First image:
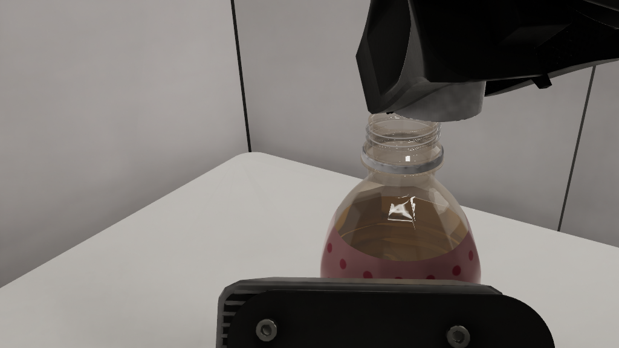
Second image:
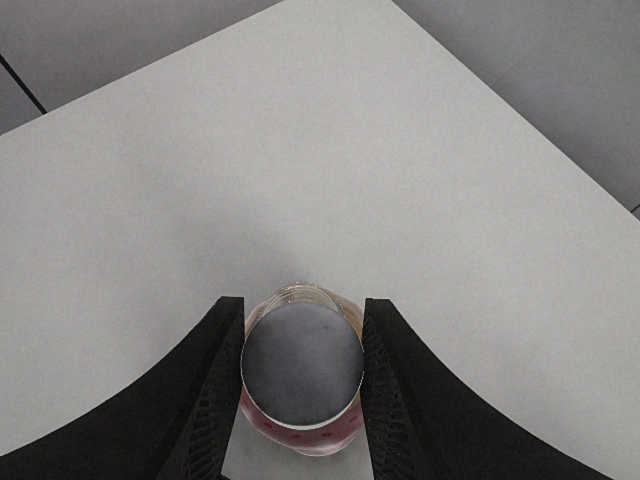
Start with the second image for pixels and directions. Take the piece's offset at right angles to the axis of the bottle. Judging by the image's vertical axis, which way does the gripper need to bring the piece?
Up

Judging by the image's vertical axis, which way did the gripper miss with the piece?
Down

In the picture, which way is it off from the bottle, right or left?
right

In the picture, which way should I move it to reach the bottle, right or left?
left

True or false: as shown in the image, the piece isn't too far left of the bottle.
True

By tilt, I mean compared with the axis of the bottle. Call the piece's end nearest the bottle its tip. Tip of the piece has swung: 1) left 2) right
1

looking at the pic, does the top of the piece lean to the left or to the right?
right

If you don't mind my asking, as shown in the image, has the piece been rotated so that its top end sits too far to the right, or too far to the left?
Its top end sits 2° too far to the right.
